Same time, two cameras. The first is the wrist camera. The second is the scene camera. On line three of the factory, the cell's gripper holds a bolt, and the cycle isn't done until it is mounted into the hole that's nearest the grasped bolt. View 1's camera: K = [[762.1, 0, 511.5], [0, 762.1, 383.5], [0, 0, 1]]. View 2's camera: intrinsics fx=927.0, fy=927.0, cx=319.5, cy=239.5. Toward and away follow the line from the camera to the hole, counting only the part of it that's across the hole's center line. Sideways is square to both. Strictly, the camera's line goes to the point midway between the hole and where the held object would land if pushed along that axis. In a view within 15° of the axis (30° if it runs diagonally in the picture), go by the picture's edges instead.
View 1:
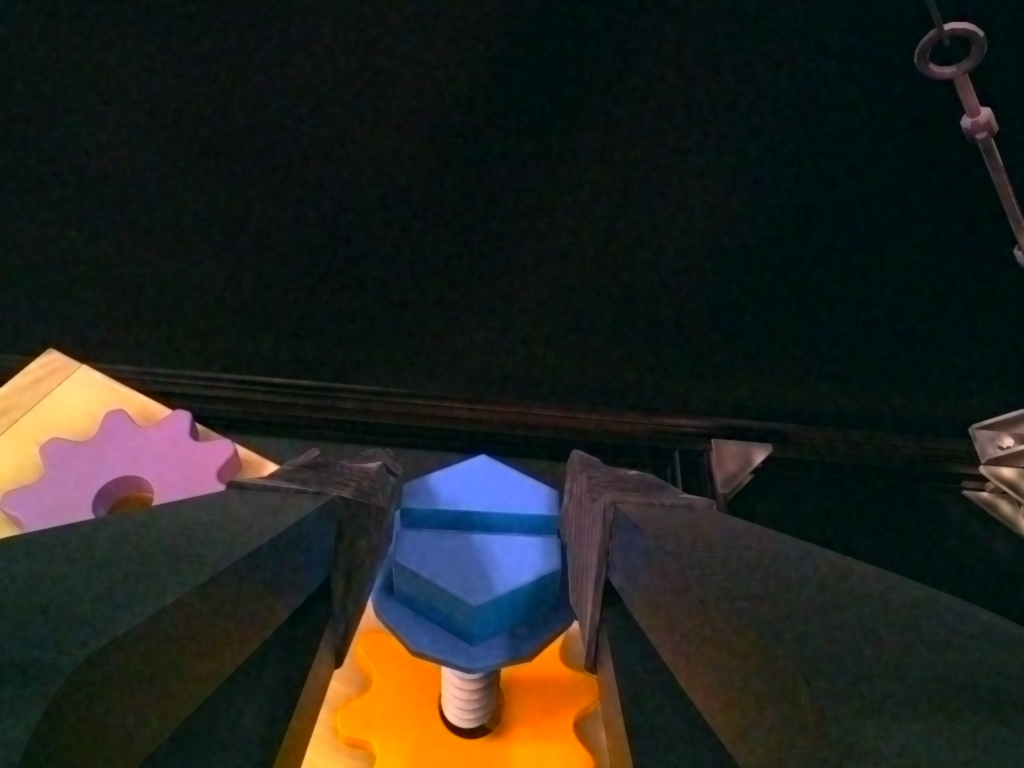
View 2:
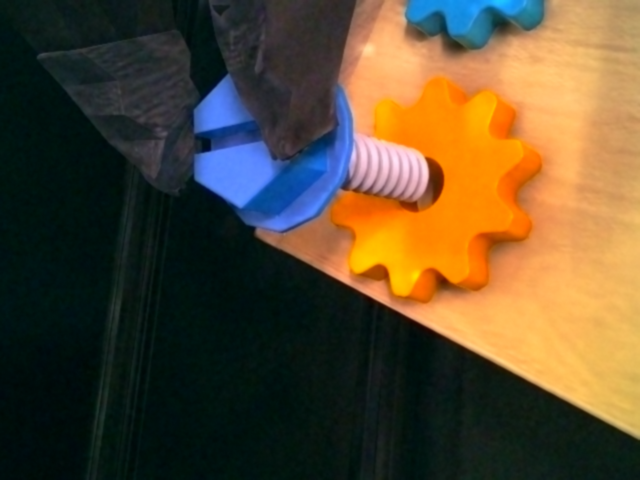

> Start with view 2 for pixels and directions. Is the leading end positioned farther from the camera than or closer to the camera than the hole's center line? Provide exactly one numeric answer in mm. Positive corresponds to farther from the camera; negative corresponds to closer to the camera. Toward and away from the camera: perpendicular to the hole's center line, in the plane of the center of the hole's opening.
0
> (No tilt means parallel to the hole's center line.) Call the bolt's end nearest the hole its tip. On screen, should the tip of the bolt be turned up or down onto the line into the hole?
down
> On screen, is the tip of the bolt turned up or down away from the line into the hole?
up
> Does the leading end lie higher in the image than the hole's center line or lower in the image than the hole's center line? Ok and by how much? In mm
Higher, 1 mm
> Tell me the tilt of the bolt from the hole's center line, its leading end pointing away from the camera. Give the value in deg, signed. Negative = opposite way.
6
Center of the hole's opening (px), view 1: (471, 703)
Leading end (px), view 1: (470, 699)
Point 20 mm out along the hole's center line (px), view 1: (477, 672)
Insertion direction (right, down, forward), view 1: [-0.09, 0.61, 0.79]
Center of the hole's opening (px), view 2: (419, 184)
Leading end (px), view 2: (412, 178)
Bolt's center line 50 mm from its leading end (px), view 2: (272, 146)
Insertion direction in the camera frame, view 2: [0.64, 0.23, 0.74]
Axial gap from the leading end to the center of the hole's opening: 4 mm
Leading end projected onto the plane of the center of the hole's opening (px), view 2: (421, 183)
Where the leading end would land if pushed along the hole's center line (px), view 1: (469, 705)
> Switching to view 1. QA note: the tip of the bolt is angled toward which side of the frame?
Right
